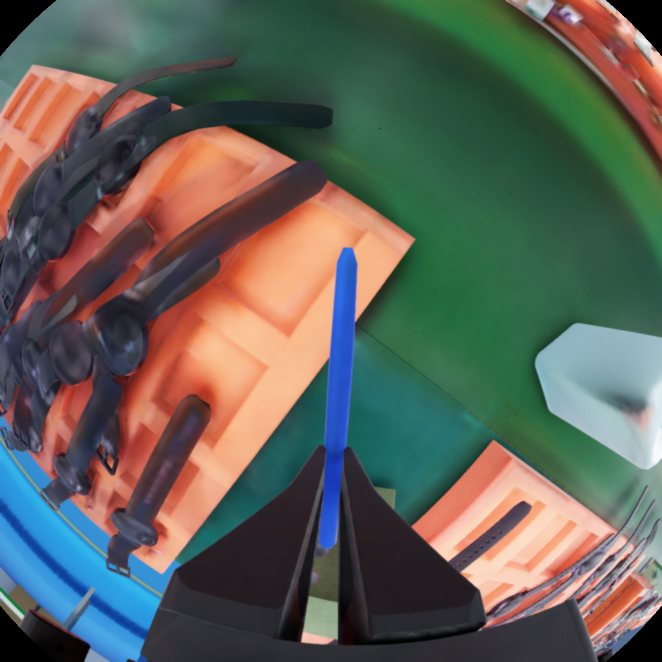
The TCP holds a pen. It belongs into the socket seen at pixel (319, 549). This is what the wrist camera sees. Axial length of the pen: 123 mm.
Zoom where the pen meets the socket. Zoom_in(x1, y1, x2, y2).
zoom_in(250, 480, 380, 610)
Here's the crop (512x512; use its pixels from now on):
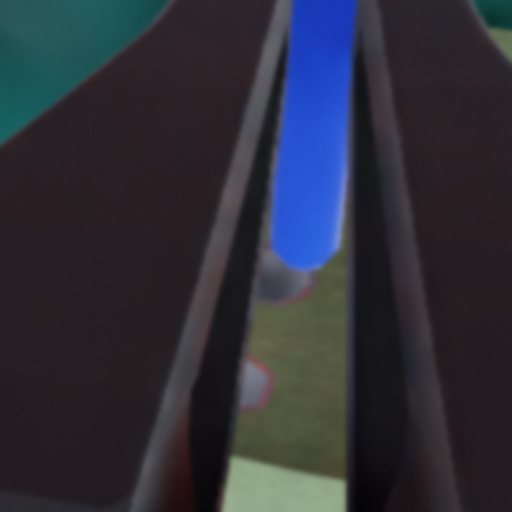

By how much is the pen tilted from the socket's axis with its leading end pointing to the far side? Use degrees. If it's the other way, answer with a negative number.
1.5

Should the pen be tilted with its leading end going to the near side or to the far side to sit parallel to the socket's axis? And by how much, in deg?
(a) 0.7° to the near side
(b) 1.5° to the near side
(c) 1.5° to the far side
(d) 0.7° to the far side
b

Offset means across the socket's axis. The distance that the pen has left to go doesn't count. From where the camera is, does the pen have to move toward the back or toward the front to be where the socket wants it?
back

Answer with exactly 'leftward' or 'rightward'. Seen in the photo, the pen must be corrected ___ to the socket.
leftward
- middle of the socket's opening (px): (272, 274)
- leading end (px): (303, 253)
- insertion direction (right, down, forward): [-0.08, 0.99, 0.12]
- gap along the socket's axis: 15.2 mm
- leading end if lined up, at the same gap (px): (279, 198)
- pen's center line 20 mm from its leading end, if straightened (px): (316, 135)
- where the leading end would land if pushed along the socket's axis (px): (295, 328)
